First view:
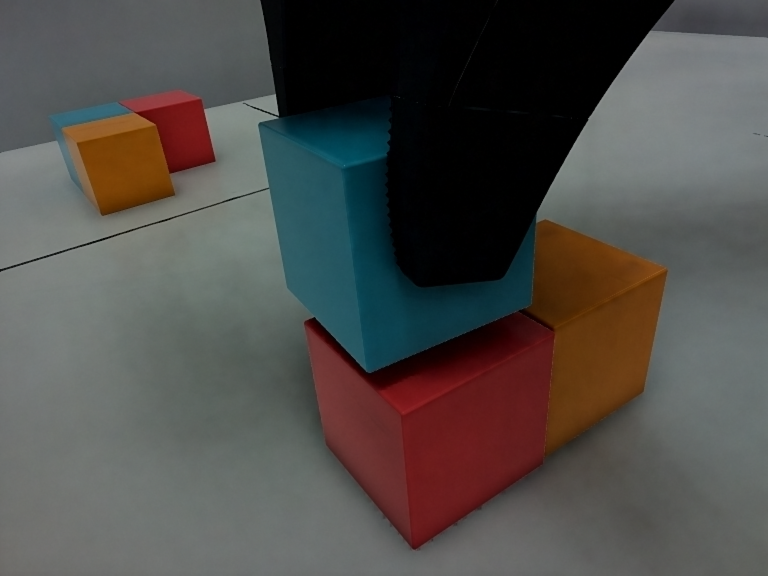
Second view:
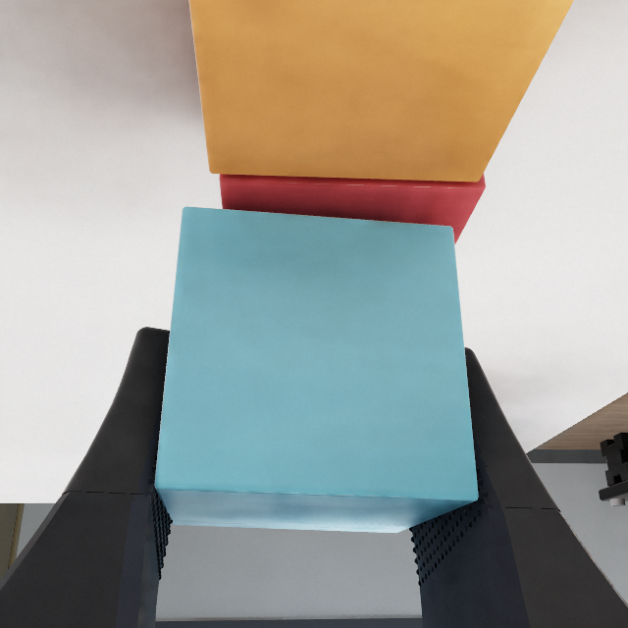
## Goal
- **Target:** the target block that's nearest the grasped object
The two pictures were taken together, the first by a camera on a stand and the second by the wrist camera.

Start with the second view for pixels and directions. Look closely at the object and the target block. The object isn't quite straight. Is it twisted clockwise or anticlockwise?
clockwise

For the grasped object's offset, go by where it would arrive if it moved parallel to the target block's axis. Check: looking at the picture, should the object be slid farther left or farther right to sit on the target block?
Farther right

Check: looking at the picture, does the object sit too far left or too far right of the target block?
Too far left

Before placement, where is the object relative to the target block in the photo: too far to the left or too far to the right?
It's too far to the left.
